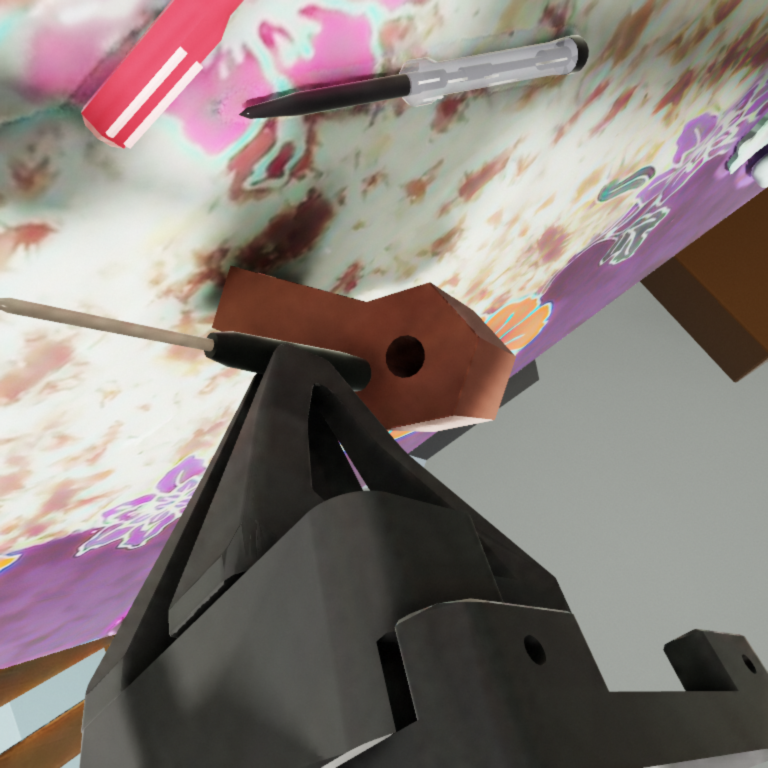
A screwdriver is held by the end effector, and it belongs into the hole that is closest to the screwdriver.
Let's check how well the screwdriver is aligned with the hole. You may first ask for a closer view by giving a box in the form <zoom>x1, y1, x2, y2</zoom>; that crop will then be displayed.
<zoom>310, 330, 480, 500</zoom>
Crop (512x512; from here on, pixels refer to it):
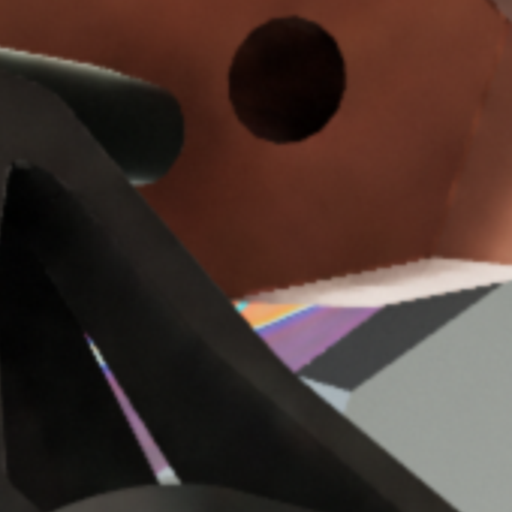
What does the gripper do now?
Swing the screwdriver's back end 17° closer to the camera, pivoting on its leading end. Shift the screwdriver 8.5 mm up in the image and 3.8 mm closer to the camera. Then slide it straight in.
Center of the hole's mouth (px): (286, 79)
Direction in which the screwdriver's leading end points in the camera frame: [0.68, 0.13, 0.72]
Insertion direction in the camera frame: [0.44, 0.08, 0.89]
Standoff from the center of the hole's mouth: 15.3 mm
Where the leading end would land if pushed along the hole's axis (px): (232, 151)
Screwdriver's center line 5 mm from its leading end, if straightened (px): (137, 132)
